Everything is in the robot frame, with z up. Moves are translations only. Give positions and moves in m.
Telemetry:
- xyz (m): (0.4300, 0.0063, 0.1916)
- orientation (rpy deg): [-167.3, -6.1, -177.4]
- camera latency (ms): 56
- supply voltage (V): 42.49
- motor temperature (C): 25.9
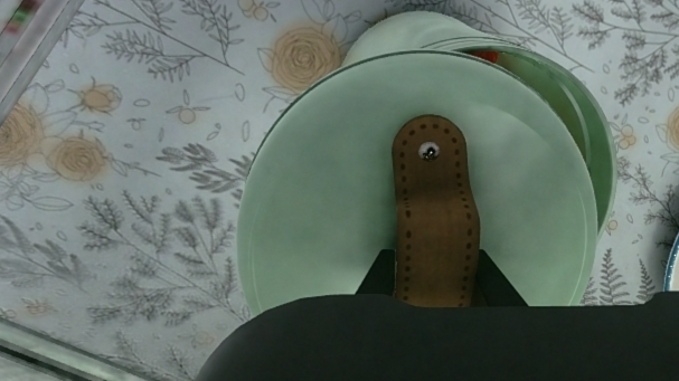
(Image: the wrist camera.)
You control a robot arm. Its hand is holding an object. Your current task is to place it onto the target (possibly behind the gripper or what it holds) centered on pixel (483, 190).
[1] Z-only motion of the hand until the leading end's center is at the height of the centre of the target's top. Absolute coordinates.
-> (0.4300, 0.0063, 0.1833)
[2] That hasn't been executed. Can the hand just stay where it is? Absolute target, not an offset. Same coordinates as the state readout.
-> (0.4300, 0.0063, 0.1916)
